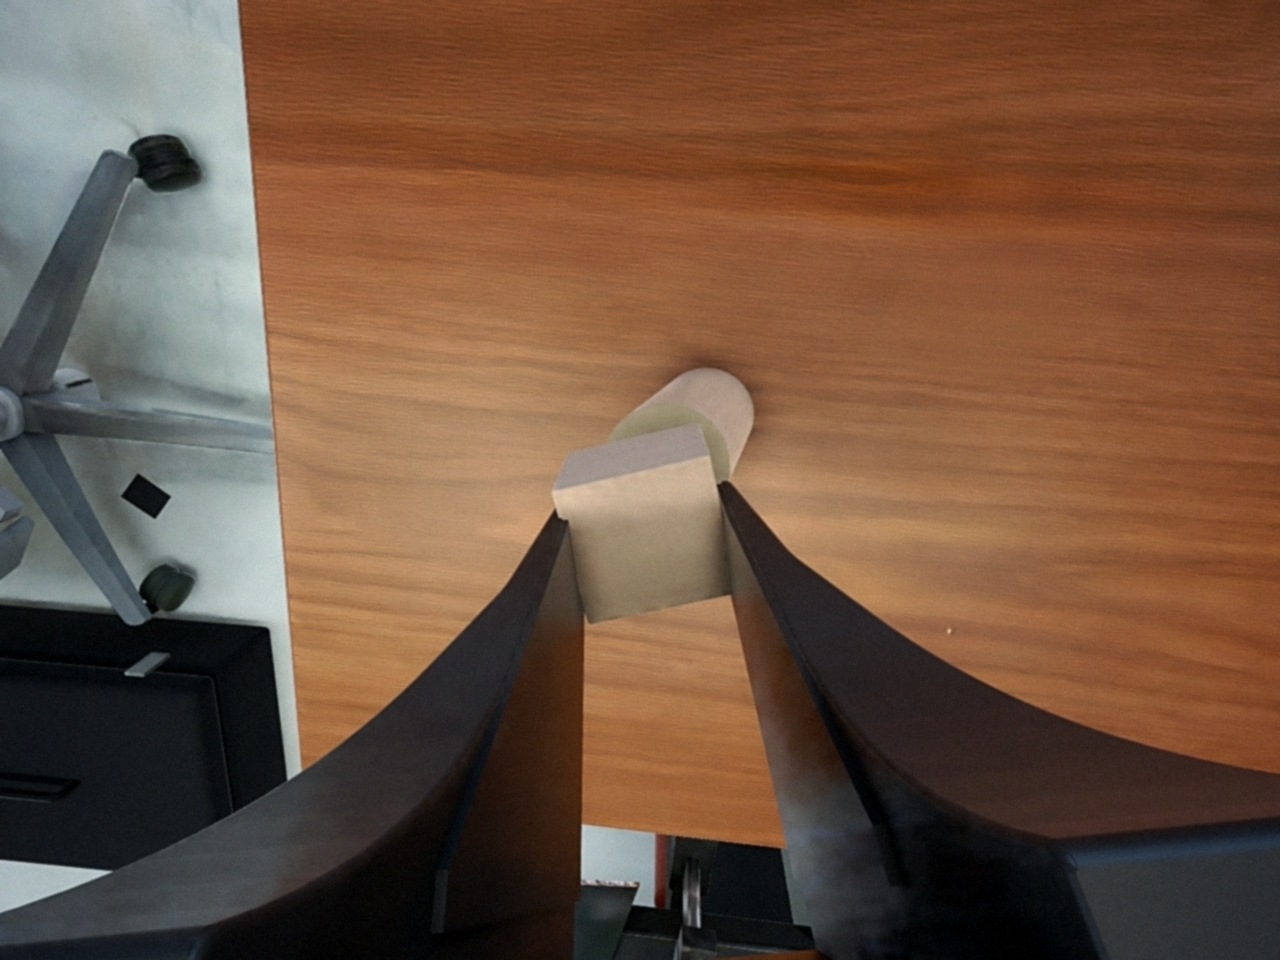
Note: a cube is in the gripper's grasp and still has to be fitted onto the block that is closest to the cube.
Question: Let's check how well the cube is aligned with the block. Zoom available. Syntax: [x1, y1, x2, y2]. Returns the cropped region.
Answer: [470, 330, 780, 640]
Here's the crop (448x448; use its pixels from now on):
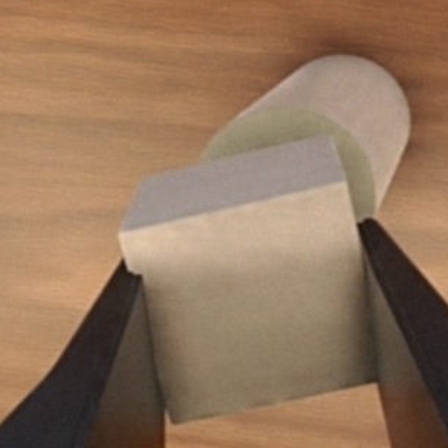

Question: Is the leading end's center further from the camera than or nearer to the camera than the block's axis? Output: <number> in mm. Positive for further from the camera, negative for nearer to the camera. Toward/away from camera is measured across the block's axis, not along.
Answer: 3

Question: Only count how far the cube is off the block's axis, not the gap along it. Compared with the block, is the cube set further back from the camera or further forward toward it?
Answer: Further back

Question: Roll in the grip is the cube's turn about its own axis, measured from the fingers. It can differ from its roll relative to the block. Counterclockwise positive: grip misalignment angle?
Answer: +6.3°

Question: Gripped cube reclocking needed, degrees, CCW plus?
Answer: -6.3°

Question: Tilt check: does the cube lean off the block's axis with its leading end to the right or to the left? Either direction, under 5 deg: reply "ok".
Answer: ok

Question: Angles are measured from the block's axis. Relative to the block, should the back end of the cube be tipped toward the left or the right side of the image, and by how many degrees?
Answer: Toward the left side, 3.9 degrees

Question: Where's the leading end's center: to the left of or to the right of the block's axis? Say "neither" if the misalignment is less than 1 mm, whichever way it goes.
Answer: left

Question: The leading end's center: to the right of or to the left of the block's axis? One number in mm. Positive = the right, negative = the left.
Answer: -4

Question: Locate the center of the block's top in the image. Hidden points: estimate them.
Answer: (284, 196)

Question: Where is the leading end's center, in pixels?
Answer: (255, 240)

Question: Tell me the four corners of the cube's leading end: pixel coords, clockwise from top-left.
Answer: (138, 175), (331, 132), (367, 302), (184, 341)

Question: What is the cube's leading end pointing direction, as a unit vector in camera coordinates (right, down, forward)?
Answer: [0.00, -0.30, 0.95]

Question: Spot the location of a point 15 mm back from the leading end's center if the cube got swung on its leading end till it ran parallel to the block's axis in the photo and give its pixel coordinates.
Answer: (249, 274)

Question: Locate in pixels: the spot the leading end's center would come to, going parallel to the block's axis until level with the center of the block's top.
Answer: (260, 211)
